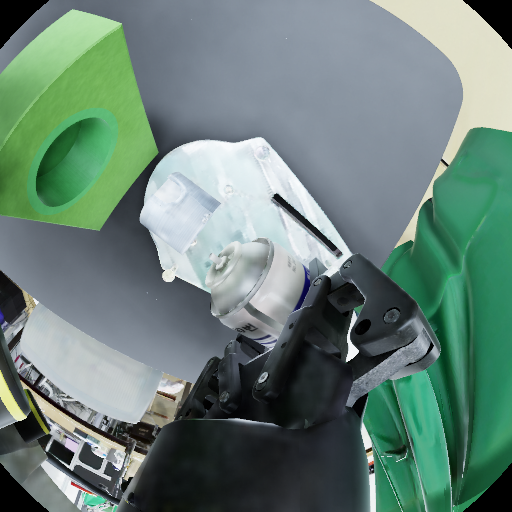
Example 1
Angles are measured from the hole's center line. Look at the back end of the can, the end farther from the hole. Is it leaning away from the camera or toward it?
Away
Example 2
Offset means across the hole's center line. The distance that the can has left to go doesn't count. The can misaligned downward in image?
No
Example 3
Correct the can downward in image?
Yes
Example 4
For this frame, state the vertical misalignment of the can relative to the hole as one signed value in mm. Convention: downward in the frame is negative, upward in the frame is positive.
+7 mm
